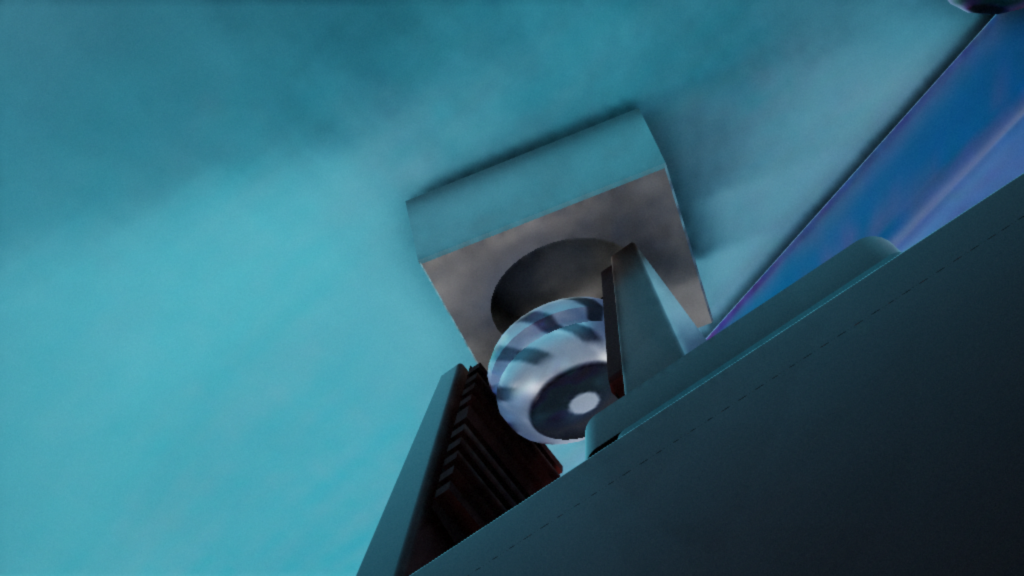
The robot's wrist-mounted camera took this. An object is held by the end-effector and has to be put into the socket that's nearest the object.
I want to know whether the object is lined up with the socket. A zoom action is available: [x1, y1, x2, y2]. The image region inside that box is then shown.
[380, 140, 730, 490]
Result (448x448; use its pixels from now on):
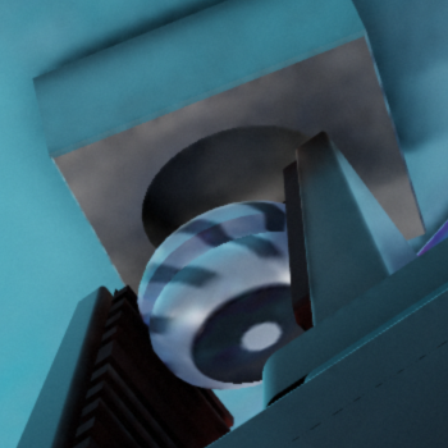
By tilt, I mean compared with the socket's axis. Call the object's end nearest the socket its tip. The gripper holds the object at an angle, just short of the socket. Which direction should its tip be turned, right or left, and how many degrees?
Right, 5 degrees
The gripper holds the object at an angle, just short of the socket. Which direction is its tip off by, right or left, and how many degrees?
Left, 5 degrees
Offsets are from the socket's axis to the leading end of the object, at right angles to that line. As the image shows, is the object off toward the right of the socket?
No
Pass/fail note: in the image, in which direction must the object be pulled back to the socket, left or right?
Right
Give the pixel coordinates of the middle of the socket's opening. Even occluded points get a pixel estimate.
(239, 200)
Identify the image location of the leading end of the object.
(226, 258)
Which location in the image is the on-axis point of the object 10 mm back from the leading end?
(255, 323)
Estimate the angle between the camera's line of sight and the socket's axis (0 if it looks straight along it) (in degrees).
47
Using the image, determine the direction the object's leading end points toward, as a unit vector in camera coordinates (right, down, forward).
[-0.28, -0.67, 0.69]
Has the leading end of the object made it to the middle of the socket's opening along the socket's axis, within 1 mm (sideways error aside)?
No
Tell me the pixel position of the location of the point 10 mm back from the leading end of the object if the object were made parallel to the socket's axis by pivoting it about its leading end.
(248, 325)
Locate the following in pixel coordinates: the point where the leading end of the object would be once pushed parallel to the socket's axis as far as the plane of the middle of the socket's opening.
(210, 206)
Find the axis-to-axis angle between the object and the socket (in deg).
5
